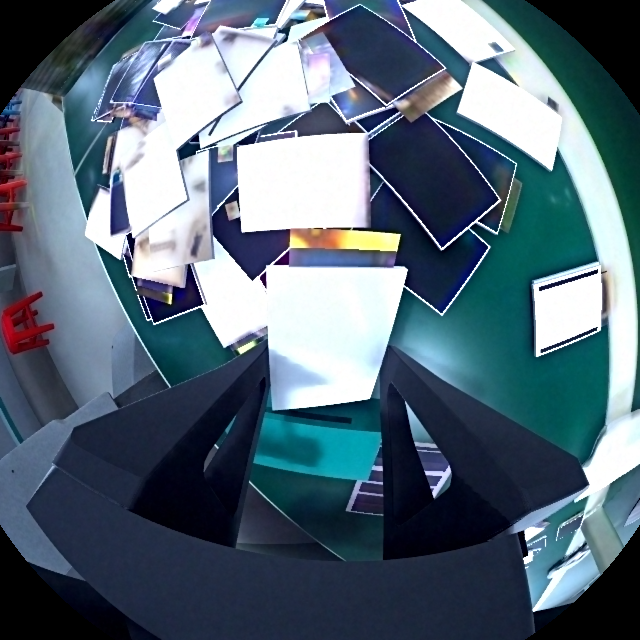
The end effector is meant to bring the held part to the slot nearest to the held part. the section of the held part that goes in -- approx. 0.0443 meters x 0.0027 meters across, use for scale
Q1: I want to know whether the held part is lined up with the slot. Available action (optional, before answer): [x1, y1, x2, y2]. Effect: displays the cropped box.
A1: [160, 170, 470, 480]
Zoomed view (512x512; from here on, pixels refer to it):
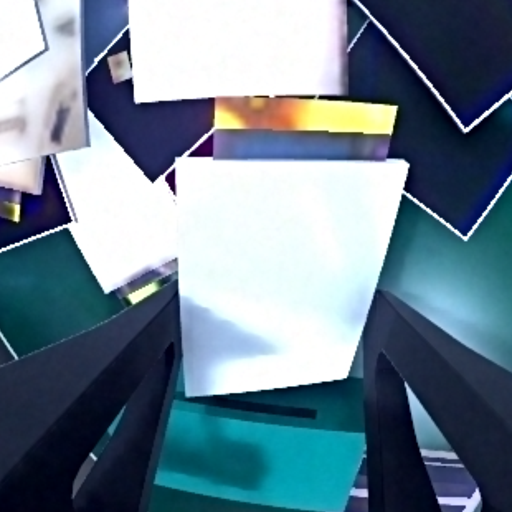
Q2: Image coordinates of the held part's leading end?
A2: [268, 385]
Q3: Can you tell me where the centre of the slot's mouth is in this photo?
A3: [237, 405]
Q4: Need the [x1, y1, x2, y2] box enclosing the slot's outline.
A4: [162, 388, 317, 419]
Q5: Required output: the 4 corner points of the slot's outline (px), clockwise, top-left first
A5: [166, 388], [317, 409], [315, 419], [162, 397]
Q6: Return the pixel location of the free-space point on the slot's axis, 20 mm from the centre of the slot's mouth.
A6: [232, 359]
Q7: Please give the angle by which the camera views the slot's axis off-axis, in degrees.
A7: 36°
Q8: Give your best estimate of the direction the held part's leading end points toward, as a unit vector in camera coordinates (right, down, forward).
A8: [-0.09, 0.83, 0.55]
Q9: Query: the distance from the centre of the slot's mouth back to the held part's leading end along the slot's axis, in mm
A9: 10.6 mm
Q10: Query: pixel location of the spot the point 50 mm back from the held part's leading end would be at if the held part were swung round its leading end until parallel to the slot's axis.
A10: [263, 221]
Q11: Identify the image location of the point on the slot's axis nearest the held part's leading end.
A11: [235, 382]
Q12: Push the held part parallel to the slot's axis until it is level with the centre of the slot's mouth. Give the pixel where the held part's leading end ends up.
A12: [268, 408]
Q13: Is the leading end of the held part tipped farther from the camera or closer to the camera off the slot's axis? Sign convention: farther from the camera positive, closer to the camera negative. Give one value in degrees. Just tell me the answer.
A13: 1
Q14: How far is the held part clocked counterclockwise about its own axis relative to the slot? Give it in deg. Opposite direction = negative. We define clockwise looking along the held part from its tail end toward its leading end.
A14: 22
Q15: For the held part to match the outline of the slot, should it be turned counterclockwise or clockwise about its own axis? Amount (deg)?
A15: clockwise, 22°
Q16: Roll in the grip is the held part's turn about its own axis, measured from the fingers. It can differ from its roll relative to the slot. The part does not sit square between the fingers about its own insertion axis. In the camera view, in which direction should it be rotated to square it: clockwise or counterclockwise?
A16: Clockwise
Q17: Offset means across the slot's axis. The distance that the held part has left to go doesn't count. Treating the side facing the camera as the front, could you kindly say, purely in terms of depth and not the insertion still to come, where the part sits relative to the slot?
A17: In front of it
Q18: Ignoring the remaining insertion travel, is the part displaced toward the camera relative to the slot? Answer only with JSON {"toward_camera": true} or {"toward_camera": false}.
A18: {"toward_camera": true}
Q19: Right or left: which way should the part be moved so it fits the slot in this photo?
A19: left
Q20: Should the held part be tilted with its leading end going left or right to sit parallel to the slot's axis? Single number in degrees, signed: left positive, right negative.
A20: -7
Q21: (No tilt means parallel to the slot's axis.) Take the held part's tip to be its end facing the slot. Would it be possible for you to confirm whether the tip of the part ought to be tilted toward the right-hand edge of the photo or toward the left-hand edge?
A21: It ought to be tilted toward the right-hand edge.
